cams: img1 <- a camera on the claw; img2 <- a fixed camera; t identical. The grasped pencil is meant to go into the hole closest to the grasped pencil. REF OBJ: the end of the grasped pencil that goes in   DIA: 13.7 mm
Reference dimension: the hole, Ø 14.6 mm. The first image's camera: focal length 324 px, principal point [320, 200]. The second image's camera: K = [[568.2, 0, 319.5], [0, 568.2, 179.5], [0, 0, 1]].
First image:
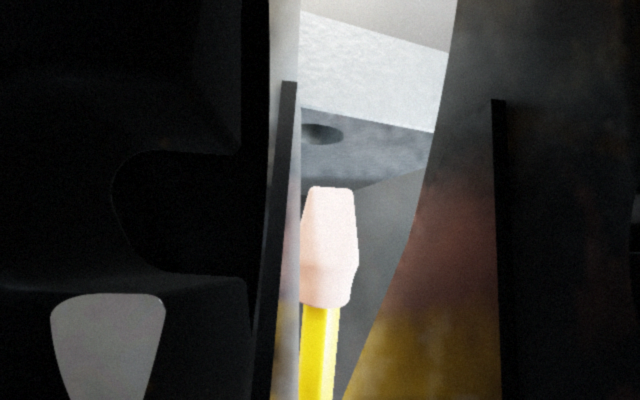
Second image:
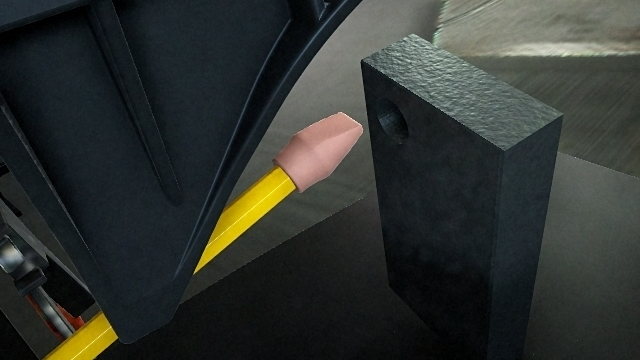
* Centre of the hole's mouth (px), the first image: [313, 135]
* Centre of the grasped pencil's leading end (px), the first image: [331, 187]
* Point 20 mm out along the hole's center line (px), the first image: [307, 220]
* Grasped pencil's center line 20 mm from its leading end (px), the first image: [323, 283]
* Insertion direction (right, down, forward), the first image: [0.06, -0.99, 0.13]
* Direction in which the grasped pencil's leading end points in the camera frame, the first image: [0.08, -0.99, -0.08]
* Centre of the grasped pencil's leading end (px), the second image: [353, 120]
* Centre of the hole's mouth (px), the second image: [391, 120]
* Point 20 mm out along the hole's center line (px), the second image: [333, 153]
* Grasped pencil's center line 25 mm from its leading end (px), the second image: [280, 181]
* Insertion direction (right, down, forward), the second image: [0.83, -0.47, 0.30]
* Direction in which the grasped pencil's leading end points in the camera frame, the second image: [0.75, -0.64, 0.19]
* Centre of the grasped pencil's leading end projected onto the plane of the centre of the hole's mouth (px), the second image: [394, 98]
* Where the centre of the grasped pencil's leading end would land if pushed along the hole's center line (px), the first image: [335, 124]
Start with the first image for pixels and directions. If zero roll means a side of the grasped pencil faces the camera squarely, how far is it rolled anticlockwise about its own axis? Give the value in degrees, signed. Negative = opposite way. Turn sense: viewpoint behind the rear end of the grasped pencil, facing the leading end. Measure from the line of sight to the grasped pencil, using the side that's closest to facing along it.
-20
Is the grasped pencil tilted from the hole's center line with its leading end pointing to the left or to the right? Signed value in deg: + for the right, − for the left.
+1
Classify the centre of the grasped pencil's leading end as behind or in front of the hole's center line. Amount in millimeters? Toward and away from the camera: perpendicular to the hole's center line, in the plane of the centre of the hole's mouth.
8 mm in front
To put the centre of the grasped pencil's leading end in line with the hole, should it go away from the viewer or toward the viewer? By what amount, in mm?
8 mm away
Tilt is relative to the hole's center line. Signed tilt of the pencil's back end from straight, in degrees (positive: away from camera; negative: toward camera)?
+12°
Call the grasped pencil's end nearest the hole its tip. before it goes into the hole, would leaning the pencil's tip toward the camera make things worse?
yes
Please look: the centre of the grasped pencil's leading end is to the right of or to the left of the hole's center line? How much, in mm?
5 mm right
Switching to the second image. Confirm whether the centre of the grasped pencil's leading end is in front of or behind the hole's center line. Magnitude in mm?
8 mm in front
